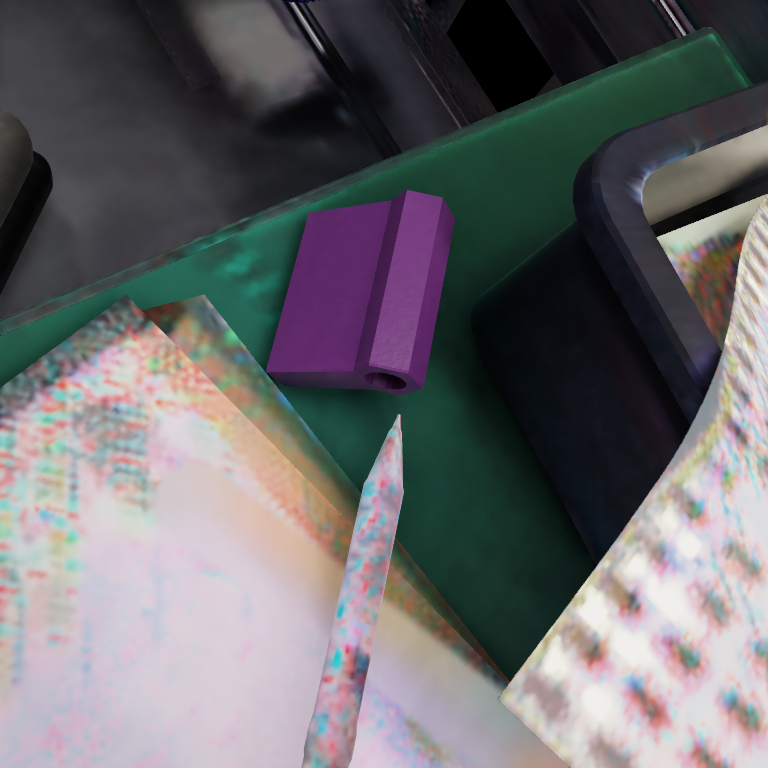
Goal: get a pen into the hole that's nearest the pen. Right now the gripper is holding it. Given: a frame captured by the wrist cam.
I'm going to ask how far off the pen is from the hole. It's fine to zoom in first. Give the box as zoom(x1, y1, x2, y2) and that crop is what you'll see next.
zoom(280, 330, 520, 570)
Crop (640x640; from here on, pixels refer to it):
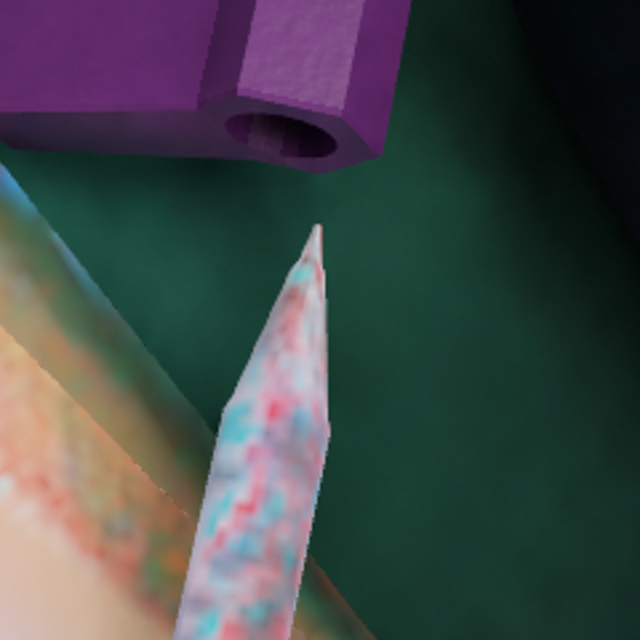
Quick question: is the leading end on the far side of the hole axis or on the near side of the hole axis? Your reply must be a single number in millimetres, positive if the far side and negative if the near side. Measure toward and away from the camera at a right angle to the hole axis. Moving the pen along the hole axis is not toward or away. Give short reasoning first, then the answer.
Leading end at [317, 226], hole at [281, 136]
Gap along the axis ≈ 7.9 mm
Pushed straight in, it lands at [335, 135]
Its miss has a component of 11.7 px to the near side
Scale that way ≈ 4.26 px/mm
Offset = 11.7 / 4.26 = 2.7 mm
Answer: -2.7
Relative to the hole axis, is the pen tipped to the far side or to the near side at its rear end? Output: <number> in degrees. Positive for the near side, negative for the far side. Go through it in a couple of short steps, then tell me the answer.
If it were straight, the pen would be seen about 72° from end-on
It's seen about 73° from end-on
Its rear end leans 73 - 72 = 1° to the far side, so its leading end points to the near side
Answer: -1
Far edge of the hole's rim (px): [278, 155]
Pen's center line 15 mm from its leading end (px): [280, 408]
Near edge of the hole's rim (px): [284, 115]
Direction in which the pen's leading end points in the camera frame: [0.20, -0.92, 0.33]
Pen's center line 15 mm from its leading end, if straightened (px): [281, 408]
